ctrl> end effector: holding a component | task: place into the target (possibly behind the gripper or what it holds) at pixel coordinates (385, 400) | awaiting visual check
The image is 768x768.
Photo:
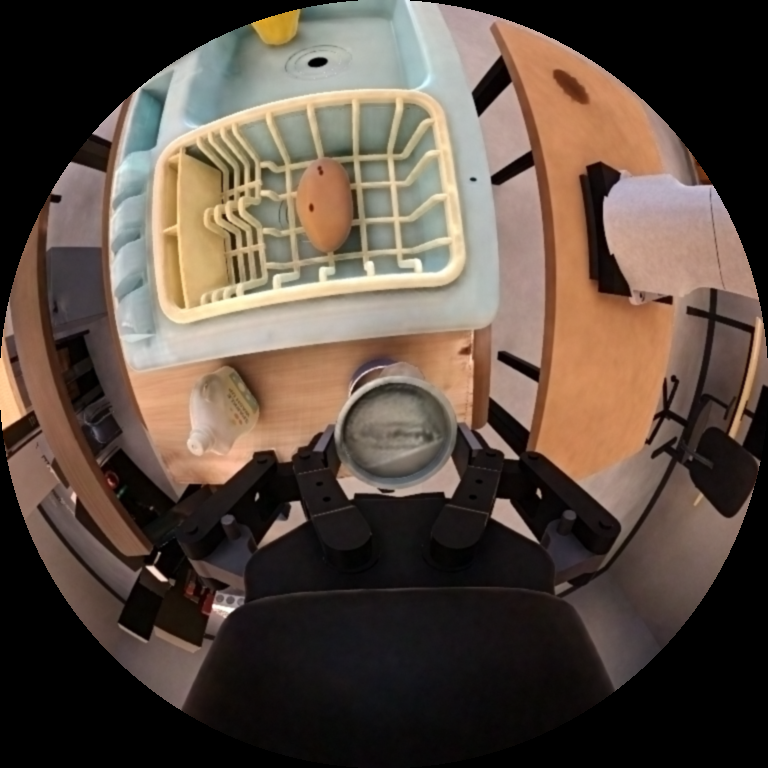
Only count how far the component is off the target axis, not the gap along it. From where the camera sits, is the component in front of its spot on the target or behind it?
in front
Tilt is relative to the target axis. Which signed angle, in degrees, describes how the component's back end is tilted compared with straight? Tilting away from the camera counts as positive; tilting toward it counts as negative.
-8°
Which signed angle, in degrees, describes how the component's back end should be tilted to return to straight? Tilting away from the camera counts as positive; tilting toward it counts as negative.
+8°
